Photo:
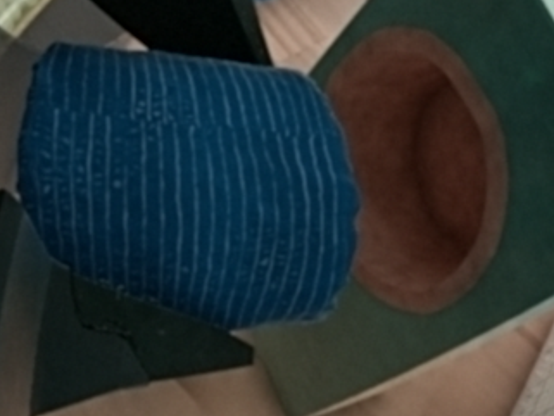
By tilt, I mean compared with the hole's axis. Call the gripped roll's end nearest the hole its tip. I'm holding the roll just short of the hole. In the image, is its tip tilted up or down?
Down
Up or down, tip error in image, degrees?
Down 5.5°
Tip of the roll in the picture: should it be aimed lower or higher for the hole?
higher
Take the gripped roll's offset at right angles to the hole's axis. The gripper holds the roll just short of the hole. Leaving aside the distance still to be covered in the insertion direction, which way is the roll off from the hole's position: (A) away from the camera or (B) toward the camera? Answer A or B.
B
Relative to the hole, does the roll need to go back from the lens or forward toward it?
Back from the lens, 2 mm.
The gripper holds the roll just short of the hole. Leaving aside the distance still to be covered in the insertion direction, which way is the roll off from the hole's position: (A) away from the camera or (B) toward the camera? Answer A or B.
B
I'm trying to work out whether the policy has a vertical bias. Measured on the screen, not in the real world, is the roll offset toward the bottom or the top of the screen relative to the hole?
Bottom
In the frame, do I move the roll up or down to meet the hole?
up
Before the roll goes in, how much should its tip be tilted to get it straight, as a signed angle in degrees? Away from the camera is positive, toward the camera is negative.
+11.3°
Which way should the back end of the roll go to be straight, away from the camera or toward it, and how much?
Toward the camera, 11.3 degrees.
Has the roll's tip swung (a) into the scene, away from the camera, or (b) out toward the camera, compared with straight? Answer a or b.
b
